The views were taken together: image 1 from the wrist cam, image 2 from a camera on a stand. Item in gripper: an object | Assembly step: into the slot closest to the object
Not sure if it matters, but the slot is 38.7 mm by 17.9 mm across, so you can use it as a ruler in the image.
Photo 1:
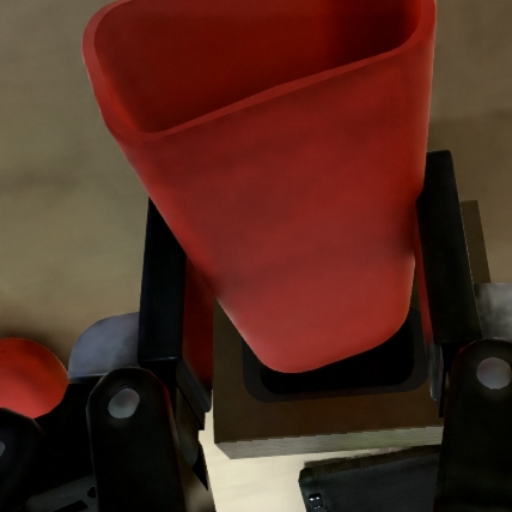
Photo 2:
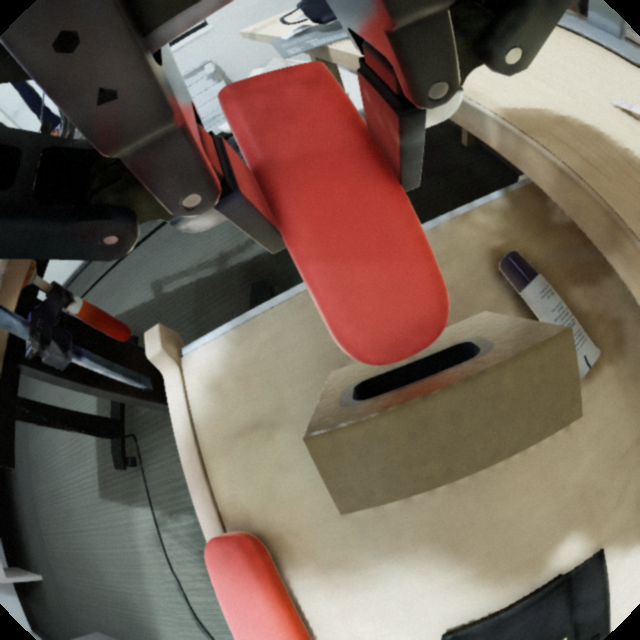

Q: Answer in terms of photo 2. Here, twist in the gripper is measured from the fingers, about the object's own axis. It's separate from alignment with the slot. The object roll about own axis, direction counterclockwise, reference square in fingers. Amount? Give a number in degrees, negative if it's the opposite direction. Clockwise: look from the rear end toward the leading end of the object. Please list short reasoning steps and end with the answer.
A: Across its leading end, its midline runs from (376, 369) to (437, 338)
Square in the fingers, that would run from (375, 367) to (440, 339)
So it's rolled about 16° counterclockwise
So: 16
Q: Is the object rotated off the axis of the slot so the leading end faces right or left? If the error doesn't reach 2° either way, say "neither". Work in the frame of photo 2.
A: Right
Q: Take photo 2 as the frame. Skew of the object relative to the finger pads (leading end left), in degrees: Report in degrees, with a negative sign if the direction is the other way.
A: 0
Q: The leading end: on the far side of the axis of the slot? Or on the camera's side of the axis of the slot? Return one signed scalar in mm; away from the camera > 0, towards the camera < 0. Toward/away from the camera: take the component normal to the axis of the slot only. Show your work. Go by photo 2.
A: Photo 2: leading end at (408, 353), slot at (416, 369)
Photo 1: leading end at (332, 334), slot at (336, 353)
Let g be the gap along the axis, d the offset away from photo 2's camera, and s the offset to the right in photo 2
s ≈ -0.8 mm
In photo 2 it looks 5.3 mm out along the axis: 0.95 g + 0.31 d = 5.3
In photo 1 it looks 4.7 mm out along the axis: 0.27 g + 0.96 d - 0.1 s = 4.7
Solving: g = 4.4 mm, d = 3.6 mm
So: 3.6
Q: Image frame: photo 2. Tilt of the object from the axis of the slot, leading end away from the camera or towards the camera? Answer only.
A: Towards
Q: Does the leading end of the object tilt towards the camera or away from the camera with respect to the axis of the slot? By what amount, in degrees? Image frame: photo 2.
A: Towards, 3°
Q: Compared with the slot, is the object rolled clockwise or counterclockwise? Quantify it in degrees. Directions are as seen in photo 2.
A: Counterclockwise, 15°
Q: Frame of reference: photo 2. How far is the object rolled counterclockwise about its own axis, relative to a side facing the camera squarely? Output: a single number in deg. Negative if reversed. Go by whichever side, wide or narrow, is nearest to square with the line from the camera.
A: 18
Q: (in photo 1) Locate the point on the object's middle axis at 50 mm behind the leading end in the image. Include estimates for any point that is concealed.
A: (310, 243)
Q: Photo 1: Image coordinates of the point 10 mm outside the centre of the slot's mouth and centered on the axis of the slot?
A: (335, 342)
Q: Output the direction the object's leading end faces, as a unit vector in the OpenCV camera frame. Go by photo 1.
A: [0.14, 0.40, 0.91]
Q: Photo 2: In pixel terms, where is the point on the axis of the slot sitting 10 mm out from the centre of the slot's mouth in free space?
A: (405, 337)
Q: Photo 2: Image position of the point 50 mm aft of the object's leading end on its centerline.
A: (338, 201)
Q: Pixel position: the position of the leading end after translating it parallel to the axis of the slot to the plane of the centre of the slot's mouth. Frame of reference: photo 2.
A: (412, 367)
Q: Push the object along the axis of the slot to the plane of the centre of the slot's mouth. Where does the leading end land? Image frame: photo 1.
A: (333, 340)
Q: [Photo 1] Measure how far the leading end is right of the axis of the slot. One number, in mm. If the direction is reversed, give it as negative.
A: -0.4
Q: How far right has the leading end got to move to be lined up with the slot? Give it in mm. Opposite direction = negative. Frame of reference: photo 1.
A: 0.4
